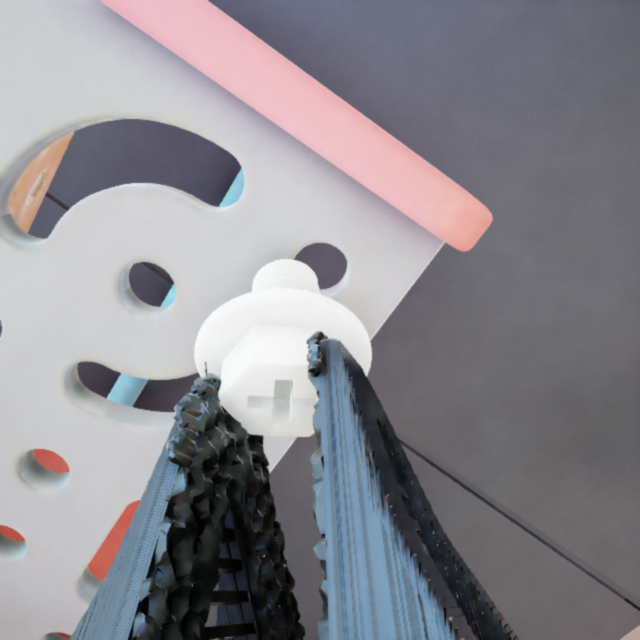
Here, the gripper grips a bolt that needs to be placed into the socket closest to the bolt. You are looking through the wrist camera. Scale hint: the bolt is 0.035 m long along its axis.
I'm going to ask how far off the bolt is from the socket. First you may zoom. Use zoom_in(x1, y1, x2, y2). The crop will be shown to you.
zoom_in(130, 210, 430, 510)
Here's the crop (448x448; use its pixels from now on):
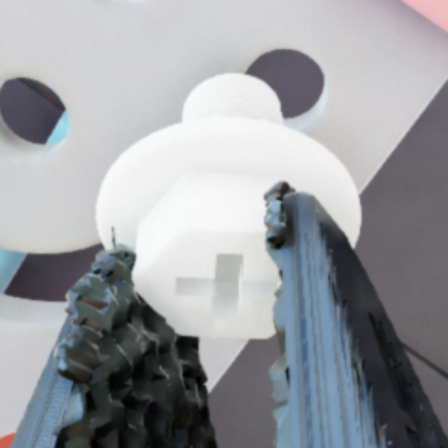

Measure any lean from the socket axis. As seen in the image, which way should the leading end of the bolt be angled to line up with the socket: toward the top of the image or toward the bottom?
bottom

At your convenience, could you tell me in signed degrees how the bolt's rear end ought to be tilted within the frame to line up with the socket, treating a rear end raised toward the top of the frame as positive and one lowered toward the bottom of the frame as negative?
+22°

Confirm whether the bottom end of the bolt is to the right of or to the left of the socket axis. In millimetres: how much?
left, 7.6 mm

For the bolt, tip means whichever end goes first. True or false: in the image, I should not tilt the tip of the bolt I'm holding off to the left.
True

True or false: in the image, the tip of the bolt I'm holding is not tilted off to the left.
False

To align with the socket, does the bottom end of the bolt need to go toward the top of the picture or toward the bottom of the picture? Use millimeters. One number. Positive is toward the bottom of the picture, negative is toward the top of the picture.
3.0

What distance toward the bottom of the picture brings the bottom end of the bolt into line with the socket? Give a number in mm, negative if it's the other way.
3.0
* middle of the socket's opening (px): [284, 92]
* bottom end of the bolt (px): [234, 104]
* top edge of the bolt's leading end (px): [233, 67]
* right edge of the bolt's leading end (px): [279, 103]
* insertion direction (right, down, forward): [0.00, -0.35, 0.94]
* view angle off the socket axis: 15°
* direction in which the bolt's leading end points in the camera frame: [-0.03, -0.68, 0.74]
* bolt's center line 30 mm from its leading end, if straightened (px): [217, 174]
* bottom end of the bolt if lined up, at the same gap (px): [283, 122]
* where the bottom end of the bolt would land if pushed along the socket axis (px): [241, 76]
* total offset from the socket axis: 8.1 mm
